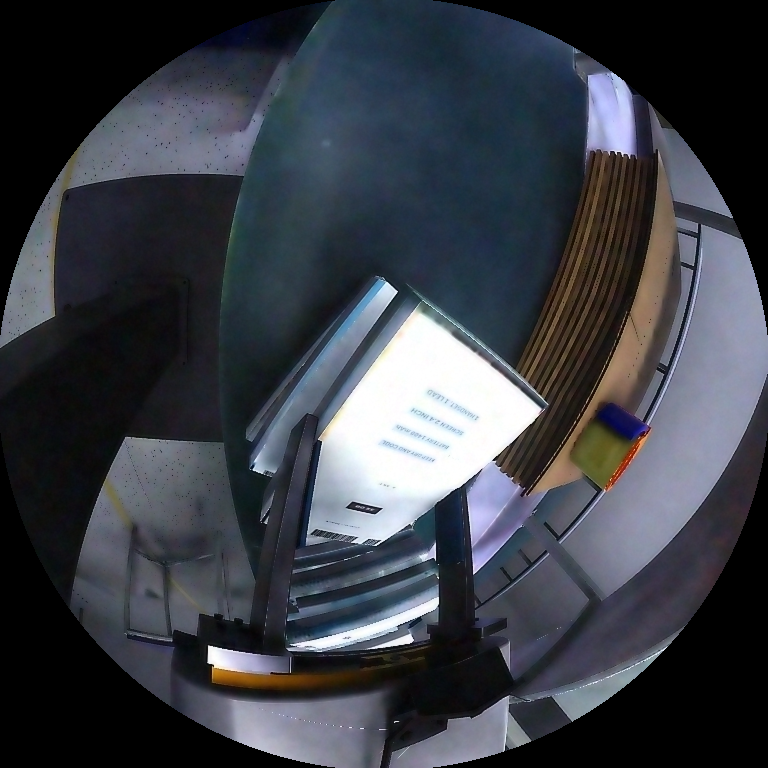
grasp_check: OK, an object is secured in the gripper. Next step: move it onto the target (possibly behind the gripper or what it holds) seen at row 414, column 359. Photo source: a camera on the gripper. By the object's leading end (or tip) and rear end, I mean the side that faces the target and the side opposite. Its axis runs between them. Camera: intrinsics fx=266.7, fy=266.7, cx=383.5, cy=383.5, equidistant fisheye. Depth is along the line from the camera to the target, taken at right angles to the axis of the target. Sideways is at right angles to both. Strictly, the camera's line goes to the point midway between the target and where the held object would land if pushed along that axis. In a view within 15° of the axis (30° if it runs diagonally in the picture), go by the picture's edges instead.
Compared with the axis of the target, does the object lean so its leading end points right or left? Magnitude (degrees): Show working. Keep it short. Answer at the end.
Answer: Leading end at (382, 445)
20 mm back along its center line: (388, 474)
If it were straight, that would be at (397, 470)
The difference has a component of 9.9 px left
At about 1.98 px/mm, that's 9.9 / 1.98 = 5.0 mm
Its rear end leans asin(5.0 / 20) = 14° that way, so its leading end points right
Final answer: Right, 14 degrees

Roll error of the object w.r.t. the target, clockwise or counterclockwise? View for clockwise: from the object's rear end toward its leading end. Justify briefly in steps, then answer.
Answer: Across its leading end, its midline runs from (310, 417) to (437, 465)
Matched to the target, that would run from (317, 408) to (430, 470)
So it's rolled about 8° counterclockwise
Final answer: Counterclockwise

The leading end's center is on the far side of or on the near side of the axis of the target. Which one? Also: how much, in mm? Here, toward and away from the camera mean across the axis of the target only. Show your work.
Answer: Leading end at (382, 445), target at (359, 414)
Gap along the axis ≈ 38.8 mm
Pushed straight on, it lands at (360, 408)
Its miss has a component of 4.5 px to the near side
Scale that way ≈ 1.17 px/mm
Offset = 4.5 / 1.17 = 3.8 mm
Final answer: Near side, 3.8 mm

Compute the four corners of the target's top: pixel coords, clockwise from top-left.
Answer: (386, 280), (465, 359), (343, 498), (248, 469)

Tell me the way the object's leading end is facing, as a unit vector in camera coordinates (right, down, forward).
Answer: [-0.15, -0.56, 0.82]
